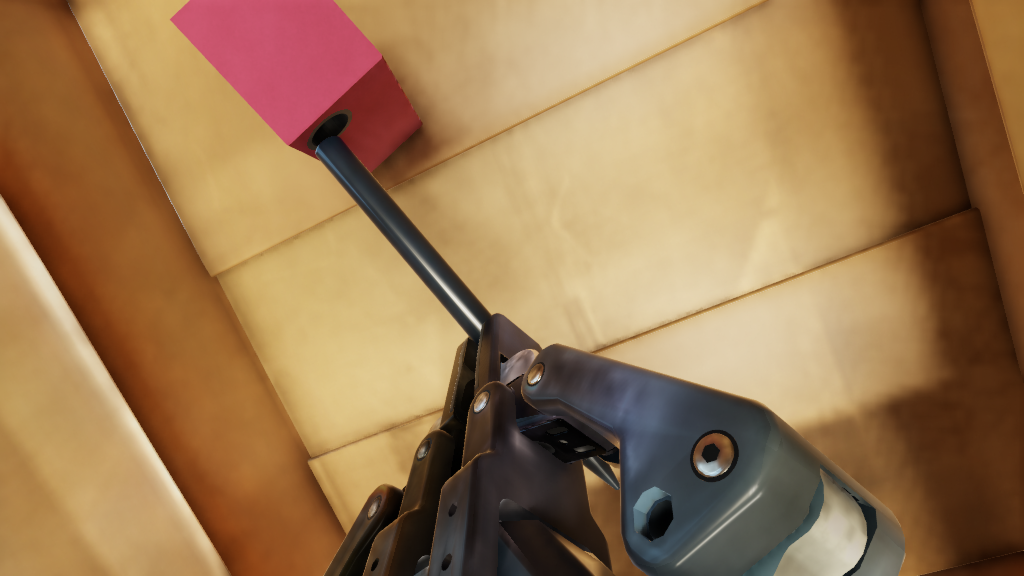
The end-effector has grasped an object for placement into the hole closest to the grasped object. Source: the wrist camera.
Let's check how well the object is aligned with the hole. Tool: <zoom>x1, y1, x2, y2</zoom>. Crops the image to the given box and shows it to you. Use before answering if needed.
<zoom>250, 70, 410, 230</zoom>
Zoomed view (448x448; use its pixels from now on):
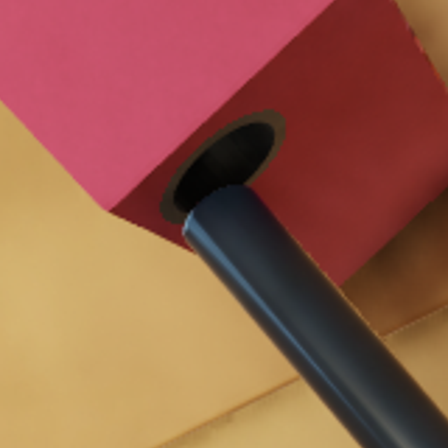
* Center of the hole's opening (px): (225, 168)
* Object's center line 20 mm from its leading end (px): (326, 340)
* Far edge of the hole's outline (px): (241, 186)
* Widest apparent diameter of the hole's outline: 127 px
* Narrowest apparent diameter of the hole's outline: 51 px
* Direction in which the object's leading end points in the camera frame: [-0.65, -0.76, 0.06]
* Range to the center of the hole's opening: 17.5 cm
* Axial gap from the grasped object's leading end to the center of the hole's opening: 2.7 mm
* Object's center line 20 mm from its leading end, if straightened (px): (337, 342)
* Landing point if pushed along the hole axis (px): (202, 195)
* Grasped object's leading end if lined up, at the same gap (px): (241, 186)
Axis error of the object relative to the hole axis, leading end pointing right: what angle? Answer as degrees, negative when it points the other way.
2
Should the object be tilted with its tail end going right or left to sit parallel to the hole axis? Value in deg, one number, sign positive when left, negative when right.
-2
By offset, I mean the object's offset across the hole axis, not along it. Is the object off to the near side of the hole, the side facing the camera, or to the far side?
far
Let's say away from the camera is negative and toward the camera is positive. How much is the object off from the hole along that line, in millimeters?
-1.8 mm
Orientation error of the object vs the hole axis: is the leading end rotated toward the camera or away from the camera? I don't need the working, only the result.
Away
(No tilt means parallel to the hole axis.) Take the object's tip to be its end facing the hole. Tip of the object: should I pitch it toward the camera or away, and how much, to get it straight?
Toward, 9°
